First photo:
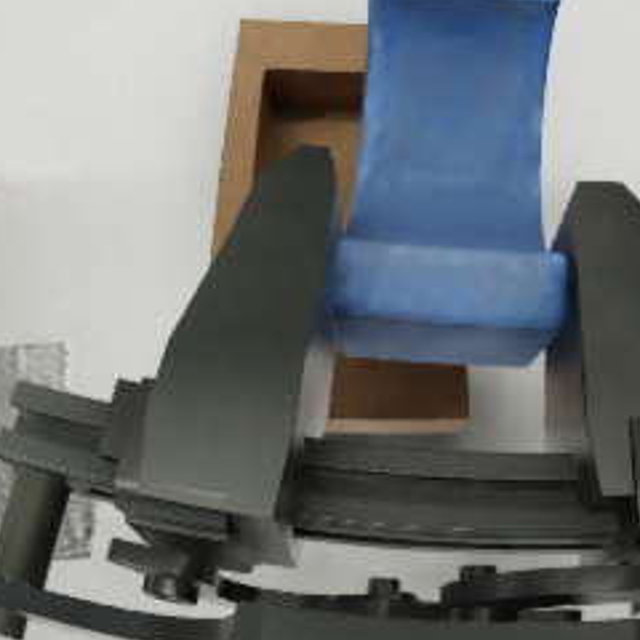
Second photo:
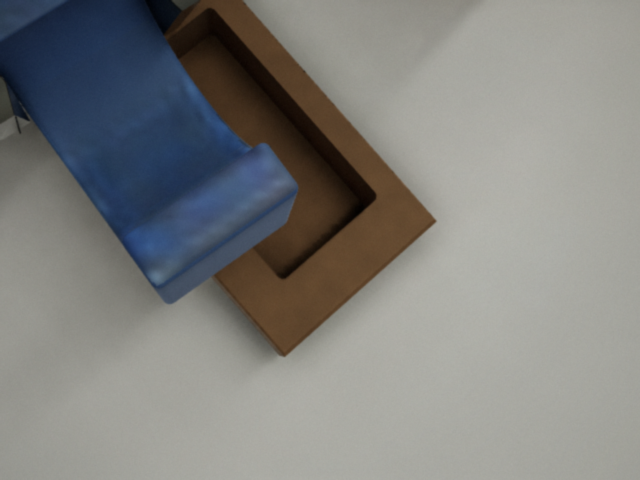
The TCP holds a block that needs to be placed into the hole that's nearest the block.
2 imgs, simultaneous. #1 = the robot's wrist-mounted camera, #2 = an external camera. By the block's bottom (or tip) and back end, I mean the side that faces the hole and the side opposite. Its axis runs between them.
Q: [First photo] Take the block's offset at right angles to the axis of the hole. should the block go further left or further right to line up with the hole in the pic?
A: further left
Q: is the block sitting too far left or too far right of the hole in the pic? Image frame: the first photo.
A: too far right
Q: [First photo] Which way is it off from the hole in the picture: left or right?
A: Right
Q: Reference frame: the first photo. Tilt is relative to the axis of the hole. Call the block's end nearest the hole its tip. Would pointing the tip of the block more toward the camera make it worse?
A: No
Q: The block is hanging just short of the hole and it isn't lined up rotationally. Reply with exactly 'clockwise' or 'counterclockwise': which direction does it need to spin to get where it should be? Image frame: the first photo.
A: counterclockwise
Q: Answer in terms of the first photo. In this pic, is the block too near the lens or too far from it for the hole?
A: Too near
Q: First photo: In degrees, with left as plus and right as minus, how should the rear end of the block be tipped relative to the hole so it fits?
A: -2.0°
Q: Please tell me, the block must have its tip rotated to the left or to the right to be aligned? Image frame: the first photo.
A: To the left.
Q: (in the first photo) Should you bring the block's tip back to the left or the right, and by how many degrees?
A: The left, 2.0°
